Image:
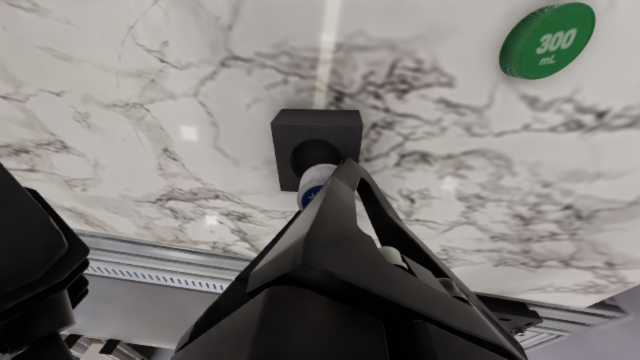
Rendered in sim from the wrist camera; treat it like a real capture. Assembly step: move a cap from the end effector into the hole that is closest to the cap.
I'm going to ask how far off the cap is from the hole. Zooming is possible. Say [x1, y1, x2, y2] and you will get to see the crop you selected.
[250, 100, 390, 240]
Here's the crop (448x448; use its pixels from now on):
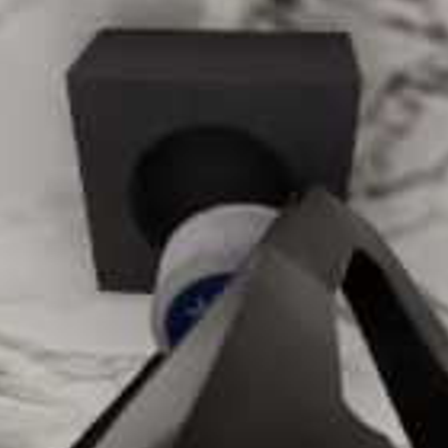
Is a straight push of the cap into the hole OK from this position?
Not yet. Move the cap 7.8 mm left and 7.7 mm towards the camera. Then push it straight in.
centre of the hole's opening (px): (211,203)
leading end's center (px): (244,275)
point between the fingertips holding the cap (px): (262,296)
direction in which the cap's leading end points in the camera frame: [0.08, -0.58, 0.81]
